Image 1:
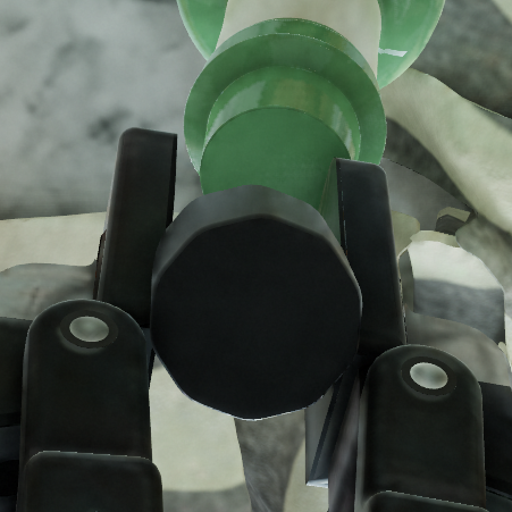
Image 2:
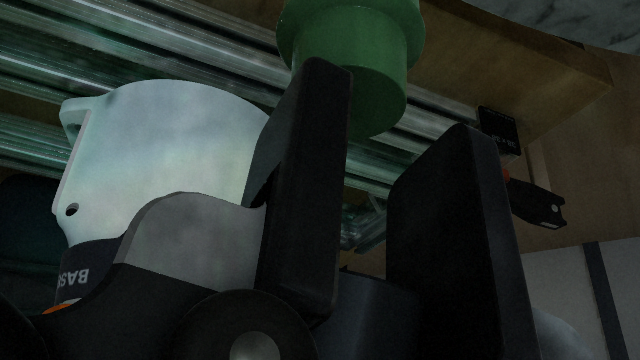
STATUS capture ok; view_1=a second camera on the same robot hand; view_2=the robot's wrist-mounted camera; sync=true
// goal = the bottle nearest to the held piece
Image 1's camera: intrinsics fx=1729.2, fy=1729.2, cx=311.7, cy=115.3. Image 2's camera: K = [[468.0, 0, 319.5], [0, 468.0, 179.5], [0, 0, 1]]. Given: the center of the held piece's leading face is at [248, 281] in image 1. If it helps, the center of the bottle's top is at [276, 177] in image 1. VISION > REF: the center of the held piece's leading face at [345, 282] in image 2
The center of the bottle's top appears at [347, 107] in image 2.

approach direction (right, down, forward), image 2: [0.05, -0.86, 0.51]
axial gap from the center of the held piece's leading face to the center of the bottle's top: 30.6 mm
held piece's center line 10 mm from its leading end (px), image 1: [252, 308]

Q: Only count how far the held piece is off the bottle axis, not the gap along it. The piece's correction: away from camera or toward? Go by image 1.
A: Away from the camera.

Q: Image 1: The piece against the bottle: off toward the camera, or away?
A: toward the camera
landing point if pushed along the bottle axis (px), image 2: [349, 113]

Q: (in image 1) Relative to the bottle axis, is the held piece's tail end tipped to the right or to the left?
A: right

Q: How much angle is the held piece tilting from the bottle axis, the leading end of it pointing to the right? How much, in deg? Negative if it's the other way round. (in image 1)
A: -5
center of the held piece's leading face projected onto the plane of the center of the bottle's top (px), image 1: [269, 167]
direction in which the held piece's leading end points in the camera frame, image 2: [0.23, -0.91, 0.34]
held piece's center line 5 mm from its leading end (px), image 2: [337, 318]

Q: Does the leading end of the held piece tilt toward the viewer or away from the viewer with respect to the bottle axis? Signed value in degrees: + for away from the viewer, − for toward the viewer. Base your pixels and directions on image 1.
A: 13
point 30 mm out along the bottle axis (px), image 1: [257, 290]

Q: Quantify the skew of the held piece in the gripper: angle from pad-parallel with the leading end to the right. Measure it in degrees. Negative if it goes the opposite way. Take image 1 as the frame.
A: 1
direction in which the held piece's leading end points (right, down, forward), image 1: [-0.08, -0.19, 0.98]
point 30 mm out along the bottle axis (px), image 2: [342, 275]

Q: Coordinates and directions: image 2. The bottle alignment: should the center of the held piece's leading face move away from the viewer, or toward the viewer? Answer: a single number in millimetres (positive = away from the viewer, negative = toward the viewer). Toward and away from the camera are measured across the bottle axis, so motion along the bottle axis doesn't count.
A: -1.7

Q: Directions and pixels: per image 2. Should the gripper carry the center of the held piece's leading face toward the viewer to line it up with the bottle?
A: yes
